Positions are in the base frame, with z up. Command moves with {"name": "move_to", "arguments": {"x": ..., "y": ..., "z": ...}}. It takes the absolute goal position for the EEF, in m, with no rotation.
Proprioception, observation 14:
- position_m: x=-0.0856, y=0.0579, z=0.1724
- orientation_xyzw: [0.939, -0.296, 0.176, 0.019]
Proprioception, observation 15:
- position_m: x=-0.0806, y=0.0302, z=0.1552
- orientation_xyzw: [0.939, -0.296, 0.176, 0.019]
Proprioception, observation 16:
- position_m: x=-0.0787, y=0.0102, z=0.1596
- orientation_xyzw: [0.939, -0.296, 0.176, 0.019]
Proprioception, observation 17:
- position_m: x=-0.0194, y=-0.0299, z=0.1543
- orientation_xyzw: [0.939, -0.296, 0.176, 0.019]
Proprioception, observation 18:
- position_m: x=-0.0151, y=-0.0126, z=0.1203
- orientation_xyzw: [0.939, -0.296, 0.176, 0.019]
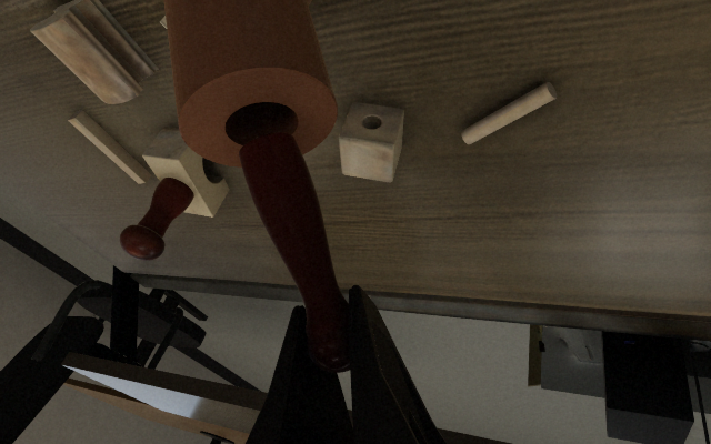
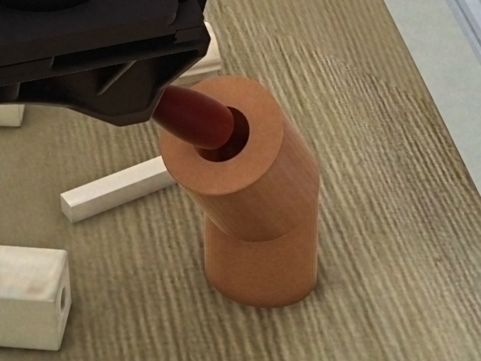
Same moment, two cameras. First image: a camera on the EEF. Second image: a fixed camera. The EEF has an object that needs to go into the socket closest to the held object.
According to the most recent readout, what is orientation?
[0.939, -0.296, 0.176, 0.019]

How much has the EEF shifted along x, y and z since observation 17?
x=0.0043, y=0.0173, z=-0.0340

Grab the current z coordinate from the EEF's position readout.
0.1203
